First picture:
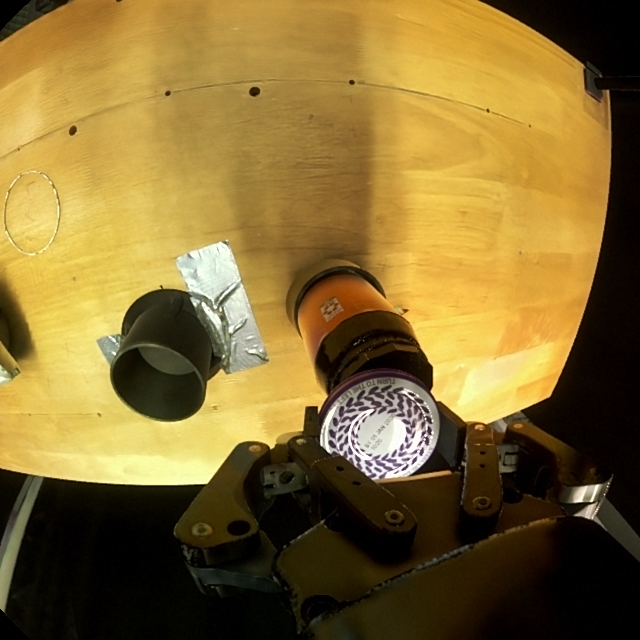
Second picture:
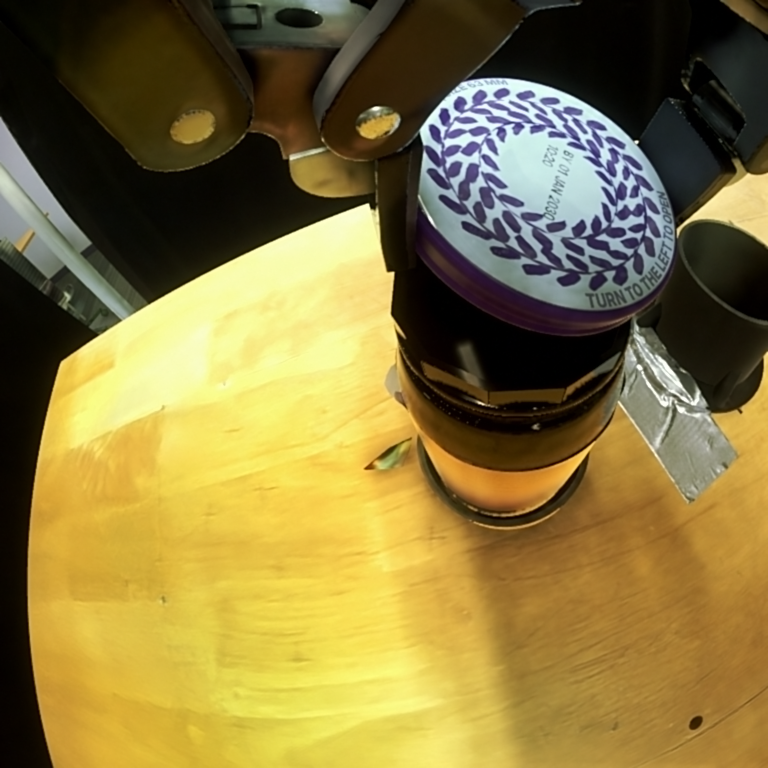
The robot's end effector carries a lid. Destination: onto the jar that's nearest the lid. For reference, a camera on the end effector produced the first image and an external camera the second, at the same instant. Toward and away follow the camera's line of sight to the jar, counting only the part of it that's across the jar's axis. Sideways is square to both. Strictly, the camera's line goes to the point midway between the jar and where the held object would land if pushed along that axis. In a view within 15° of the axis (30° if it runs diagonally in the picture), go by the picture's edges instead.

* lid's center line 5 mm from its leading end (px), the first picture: (380, 432)

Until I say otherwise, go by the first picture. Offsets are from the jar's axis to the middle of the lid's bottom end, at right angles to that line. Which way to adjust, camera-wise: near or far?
Near.

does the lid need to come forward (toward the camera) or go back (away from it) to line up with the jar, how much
forward, 2.6 mm
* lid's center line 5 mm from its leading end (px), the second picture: (547, 181)
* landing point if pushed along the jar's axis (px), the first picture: (369, 408)
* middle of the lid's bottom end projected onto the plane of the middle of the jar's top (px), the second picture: (538, 246)
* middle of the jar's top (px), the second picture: (512, 278)
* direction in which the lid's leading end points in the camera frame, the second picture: [0.00, 0.15, 0.99]
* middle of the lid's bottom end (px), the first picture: (378, 428)
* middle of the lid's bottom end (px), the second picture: (539, 194)
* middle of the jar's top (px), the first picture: (388, 394)
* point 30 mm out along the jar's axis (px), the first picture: (410, 432)

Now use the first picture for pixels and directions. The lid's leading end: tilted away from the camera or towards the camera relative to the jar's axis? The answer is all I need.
away
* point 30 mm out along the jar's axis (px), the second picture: (509, 167)

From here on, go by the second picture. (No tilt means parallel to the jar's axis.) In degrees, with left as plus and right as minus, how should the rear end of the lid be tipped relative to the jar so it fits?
+18.9°

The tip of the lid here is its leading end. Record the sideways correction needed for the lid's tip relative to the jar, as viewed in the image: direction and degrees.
Right, 18.9°
